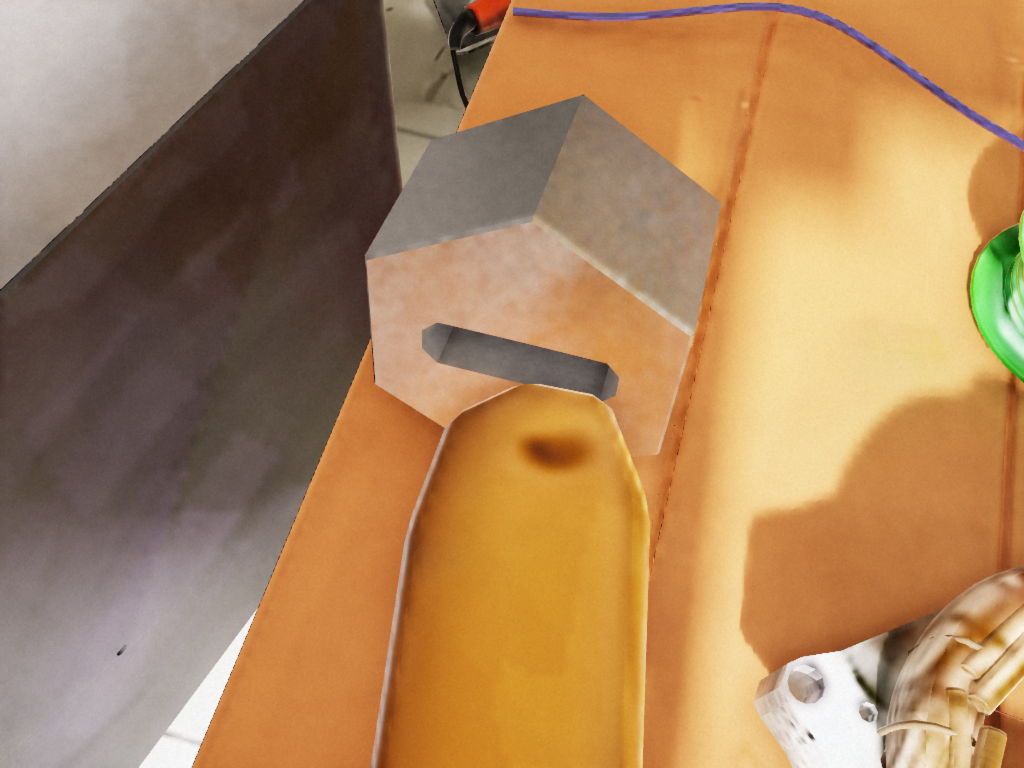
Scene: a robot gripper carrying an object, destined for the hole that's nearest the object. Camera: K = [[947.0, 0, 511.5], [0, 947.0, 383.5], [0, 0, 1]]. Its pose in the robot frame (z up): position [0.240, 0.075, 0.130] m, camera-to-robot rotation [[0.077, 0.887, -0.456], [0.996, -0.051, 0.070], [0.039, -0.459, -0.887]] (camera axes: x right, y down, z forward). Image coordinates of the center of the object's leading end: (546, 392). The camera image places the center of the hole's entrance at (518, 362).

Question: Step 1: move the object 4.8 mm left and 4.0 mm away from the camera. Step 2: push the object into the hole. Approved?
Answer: No. Swing the object's back end 8.7 degrees left, pivoting on its leading end. Turn it 9.4 degrees clockwise, as seen from its back end. Then make that move, and push it straight in.

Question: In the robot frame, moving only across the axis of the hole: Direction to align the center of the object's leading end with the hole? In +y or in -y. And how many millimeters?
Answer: -y, 5.1 mm

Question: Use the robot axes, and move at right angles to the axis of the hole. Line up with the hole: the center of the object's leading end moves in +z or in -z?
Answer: -z

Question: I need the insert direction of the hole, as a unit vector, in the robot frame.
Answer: [-0.91, 0.34, -0.23]

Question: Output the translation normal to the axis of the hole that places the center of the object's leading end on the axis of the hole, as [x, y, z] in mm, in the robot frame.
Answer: [-1.1, -5.1, -3.4]

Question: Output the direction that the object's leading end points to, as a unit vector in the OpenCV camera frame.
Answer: [0.11, -0.74, 0.66]

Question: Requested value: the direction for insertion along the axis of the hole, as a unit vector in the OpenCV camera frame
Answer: [0.26, -0.72, 0.64]

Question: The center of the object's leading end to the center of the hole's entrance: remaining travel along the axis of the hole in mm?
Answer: 6.6 mm

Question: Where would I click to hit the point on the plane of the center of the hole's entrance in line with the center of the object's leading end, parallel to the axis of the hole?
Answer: (559, 355)

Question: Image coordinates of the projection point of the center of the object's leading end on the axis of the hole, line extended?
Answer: (505, 398)

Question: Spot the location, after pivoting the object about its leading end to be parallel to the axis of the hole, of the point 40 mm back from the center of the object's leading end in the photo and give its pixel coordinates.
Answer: (449, 686)

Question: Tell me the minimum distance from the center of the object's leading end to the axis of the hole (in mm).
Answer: 6.2 mm
